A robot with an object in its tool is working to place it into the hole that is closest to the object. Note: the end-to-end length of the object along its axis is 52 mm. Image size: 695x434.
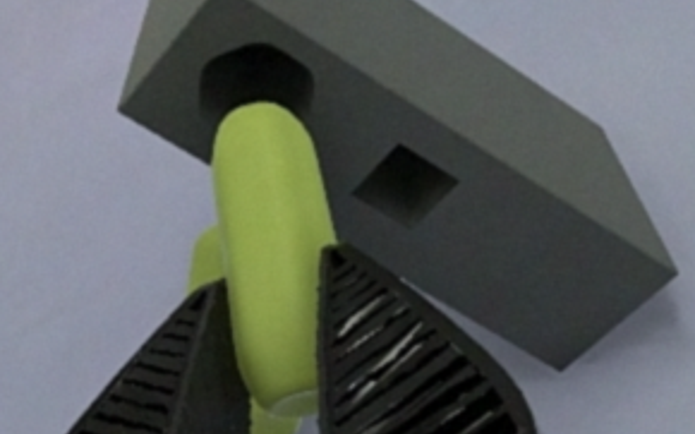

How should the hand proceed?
Tilt the object's tail end 12° left and 20° closer to the camera, pivoting on its leading end. Then guide it straight in.
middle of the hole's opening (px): [255, 95]
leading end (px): [255, 120]
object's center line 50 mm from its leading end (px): [303, 388]
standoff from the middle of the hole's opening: 8.5 mm
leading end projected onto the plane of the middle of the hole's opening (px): [256, 95]
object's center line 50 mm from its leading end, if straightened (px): [244, 327]
